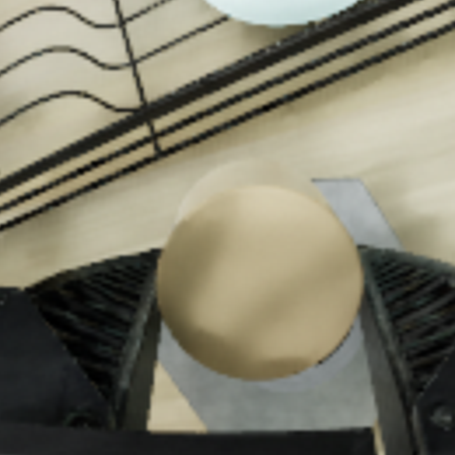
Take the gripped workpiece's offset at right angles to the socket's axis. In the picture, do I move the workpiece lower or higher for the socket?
Move it lower in the picture.

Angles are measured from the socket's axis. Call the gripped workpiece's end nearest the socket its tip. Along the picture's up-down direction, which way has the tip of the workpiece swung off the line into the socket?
Upward

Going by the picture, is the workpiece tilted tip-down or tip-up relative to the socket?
tip-up

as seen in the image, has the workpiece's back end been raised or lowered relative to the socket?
it's been lowered.

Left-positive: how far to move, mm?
-13.4 mm

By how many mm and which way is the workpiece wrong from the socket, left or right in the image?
13.4 mm left

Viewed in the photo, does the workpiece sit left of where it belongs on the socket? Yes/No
Yes
